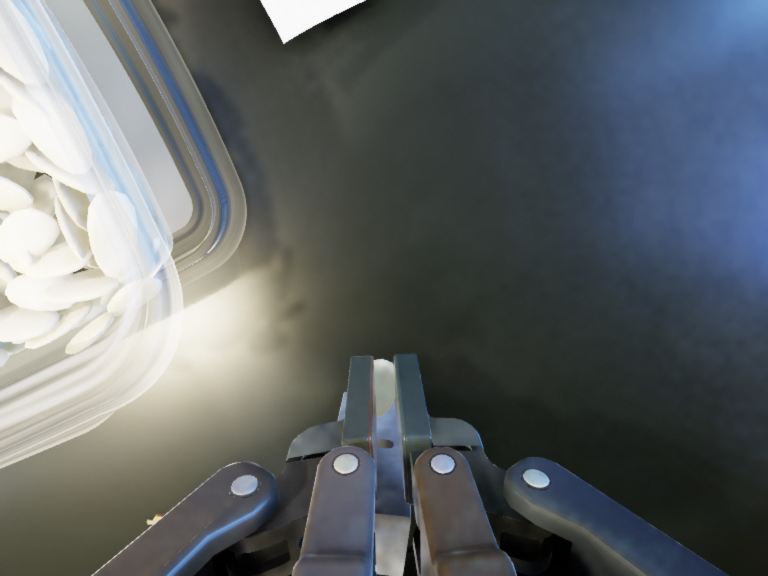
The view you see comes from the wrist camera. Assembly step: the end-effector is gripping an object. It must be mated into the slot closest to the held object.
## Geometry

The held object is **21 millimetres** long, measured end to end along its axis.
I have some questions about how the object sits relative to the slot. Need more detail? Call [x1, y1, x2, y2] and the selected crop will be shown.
[290, 320, 440, 470]
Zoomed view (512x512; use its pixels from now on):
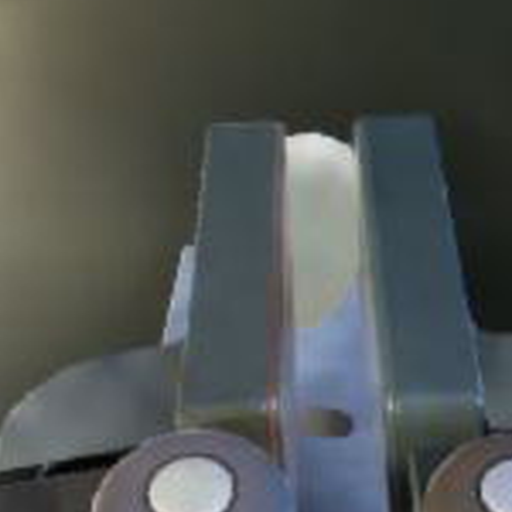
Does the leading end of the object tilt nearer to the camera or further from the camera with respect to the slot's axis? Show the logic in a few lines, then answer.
Leading end at (291, 329)
20 mm back along its center line: (314, 142)
If it were straight, that would be at (314, 132)
The difference has a component of 9.2 px nearer to the camera
At about 4.86 px/mm, that's 9.2 / 4.86 = 1.9 mm
Its back end leans asin(1.9 / 20) = 5° that way, so its leading end points further from the camera
Answer: Further
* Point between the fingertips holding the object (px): (305, 222)
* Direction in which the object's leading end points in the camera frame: [-0.10, 0.93, 0.36]
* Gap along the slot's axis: 8.9 mm
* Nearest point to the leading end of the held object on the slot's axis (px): (290, 334)
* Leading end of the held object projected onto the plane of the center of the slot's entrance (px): (282, 412)
